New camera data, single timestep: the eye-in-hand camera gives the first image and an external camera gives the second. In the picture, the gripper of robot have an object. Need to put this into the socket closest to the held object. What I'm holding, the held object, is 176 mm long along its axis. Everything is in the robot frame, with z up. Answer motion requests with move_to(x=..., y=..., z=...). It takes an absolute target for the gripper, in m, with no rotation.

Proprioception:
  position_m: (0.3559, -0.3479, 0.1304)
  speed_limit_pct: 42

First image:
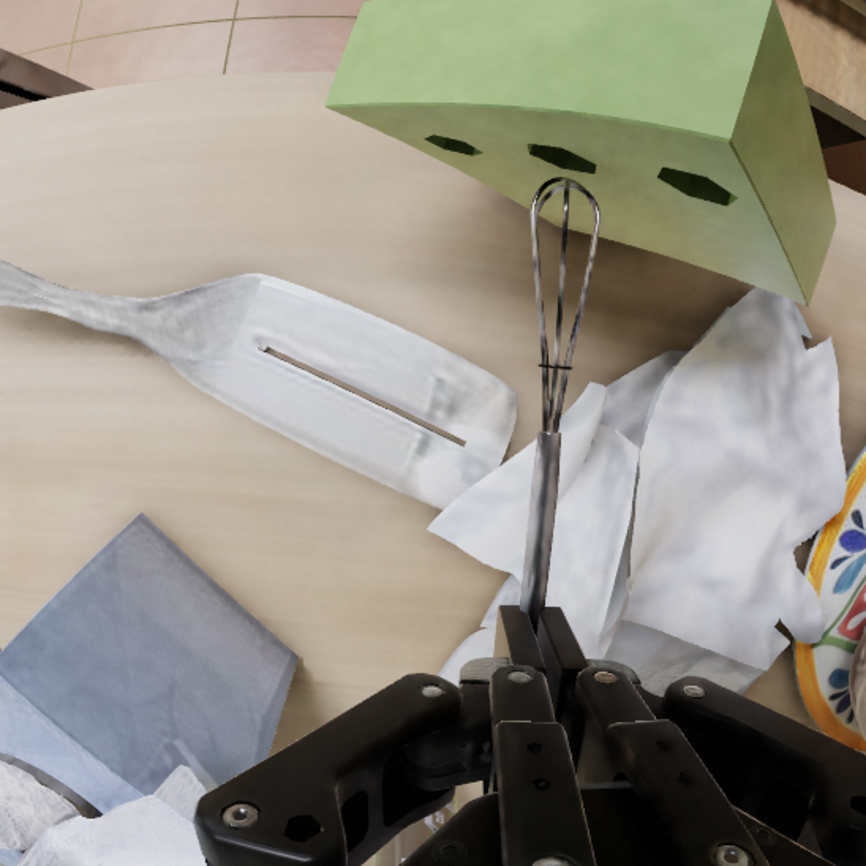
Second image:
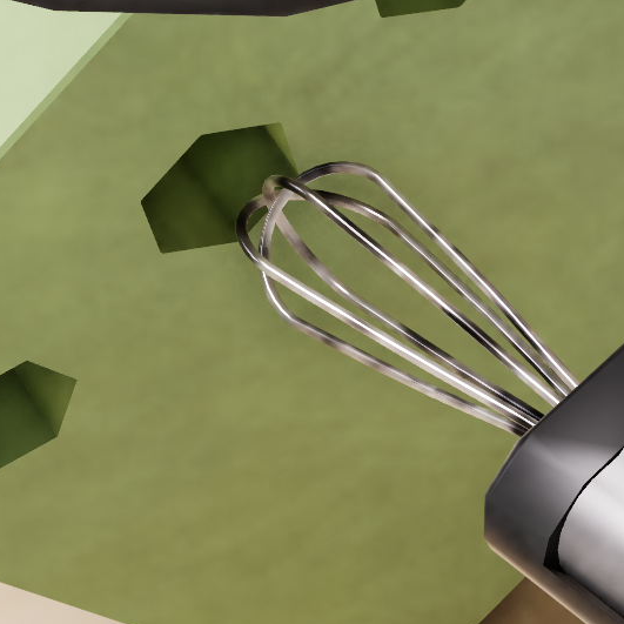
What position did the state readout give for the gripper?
(0.3559, -0.3479, 0.1304)
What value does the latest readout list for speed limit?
42%
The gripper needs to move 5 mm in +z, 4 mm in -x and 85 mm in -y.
move_to(x=0.3519, y=-0.4329, z=0.1354)
